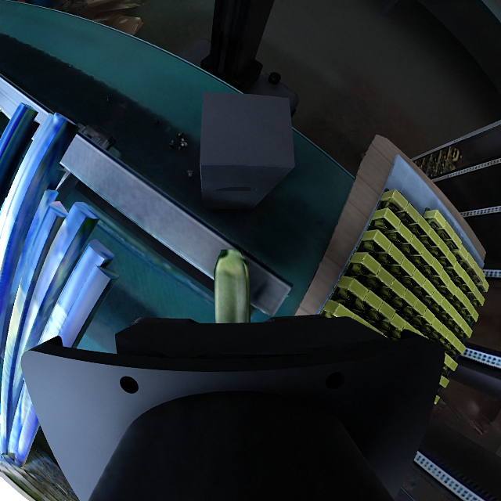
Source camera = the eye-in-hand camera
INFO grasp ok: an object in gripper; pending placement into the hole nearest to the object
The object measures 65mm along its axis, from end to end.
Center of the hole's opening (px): [237, 189]
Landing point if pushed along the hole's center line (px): [230, 186]
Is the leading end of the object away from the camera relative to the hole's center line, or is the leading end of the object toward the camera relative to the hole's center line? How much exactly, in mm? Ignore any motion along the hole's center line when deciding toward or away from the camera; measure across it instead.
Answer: Can't tell exactly from this view: somewhere between 7.0 mm toward and 3.0 mm away. I'd look again from closer, or from another side.
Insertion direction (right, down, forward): [-0.02, -1.00, 0.02]
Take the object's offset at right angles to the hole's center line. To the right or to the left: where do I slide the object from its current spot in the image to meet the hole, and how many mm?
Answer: To the right, 3.8 mm
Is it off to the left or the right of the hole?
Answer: left
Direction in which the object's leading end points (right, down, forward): [0.00, -1.00, -0.08]
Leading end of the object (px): [231, 249]
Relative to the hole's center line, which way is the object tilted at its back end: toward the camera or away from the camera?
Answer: Away
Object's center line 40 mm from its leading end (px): [232, 319]
